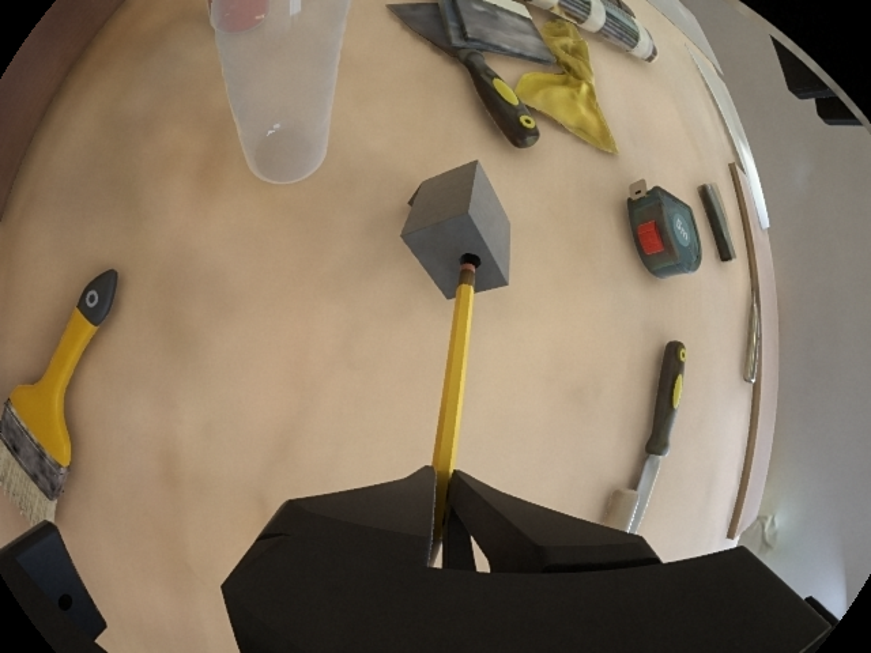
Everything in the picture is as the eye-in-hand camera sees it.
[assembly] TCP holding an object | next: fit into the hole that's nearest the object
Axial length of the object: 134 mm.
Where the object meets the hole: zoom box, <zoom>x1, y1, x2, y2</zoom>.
<zoom>410, 200, 550, 340</zoom>
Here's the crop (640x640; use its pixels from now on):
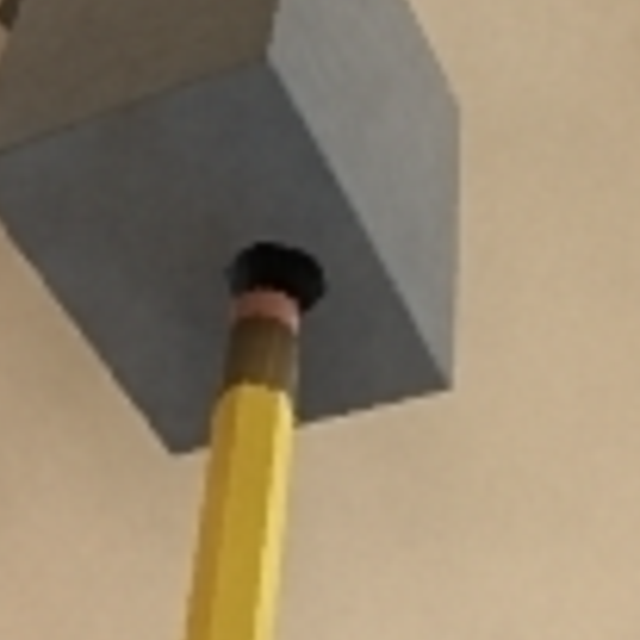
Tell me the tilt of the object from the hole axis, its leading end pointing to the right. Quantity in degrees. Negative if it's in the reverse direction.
-2
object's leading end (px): x=265, y=311
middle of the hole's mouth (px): x=276, y=280
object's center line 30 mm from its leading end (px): x=240, y=535
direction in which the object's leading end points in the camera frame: [0.14, -0.80, 0.58]
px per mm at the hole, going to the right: 9.5
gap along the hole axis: 3 mm
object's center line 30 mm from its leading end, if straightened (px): x=230, y=530
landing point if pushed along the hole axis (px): x=268, y=293
